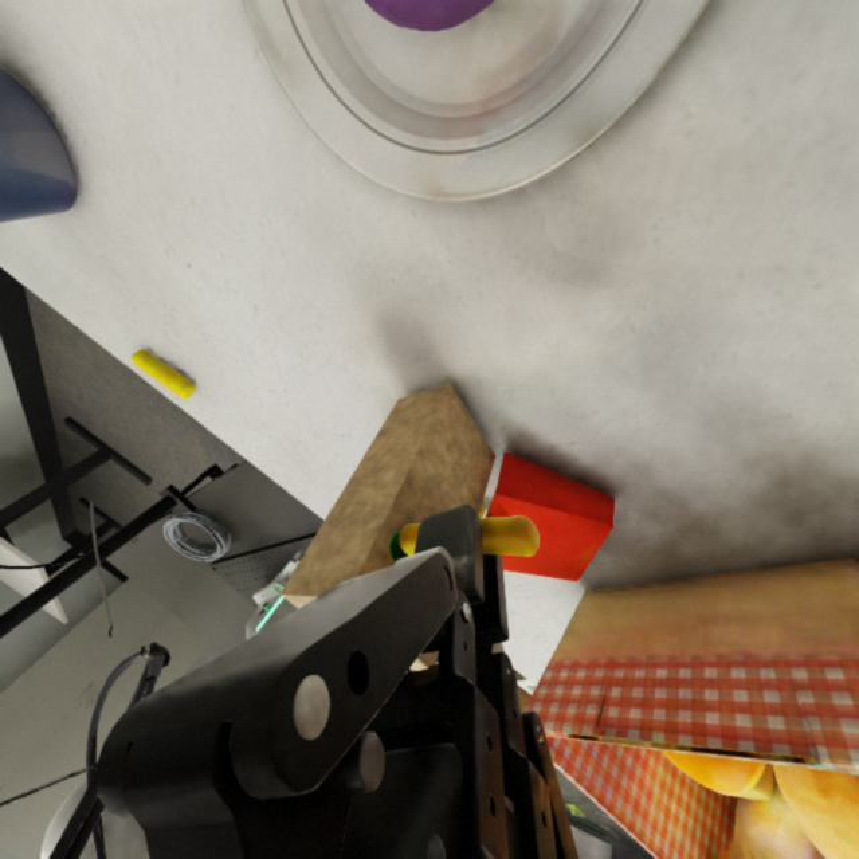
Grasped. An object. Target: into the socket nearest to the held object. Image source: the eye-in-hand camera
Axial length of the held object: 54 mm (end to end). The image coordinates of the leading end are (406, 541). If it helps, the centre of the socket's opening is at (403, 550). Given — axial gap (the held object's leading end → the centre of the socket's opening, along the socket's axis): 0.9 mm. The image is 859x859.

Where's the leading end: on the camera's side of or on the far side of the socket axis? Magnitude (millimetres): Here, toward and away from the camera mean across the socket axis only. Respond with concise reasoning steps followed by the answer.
Leading end at (406, 541), socket at (403, 550)
Gap along the axis ≈ 0.9 mm
Pushed straight in, it lands at (405, 541)
Its miss has a component of 2.4 px away from the camera
Scale that way ≈ 1.63 px/mm
Offset = 2.4 / 1.63 = 1.5 mm
Answer: far side, 1.5 mm

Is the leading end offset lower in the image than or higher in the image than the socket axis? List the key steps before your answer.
Leading end at (406, 541), socket at (403, 550)
Gap along the axis ≈ 0.9 mm
Pushed straight in, it lands at (405, 541)
Its miss has a component of 8.6 px up in the image
Scale that way ≈ 2.6 px/mm
Offset = 8.6 / 2.6 = 3.3 mm
Answer: higher

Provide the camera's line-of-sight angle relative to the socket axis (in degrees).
49°

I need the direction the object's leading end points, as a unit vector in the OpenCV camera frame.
[-0.79, 0.19, 0.58]

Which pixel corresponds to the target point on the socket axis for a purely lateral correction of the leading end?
(404, 550)

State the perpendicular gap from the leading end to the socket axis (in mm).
3.6 mm
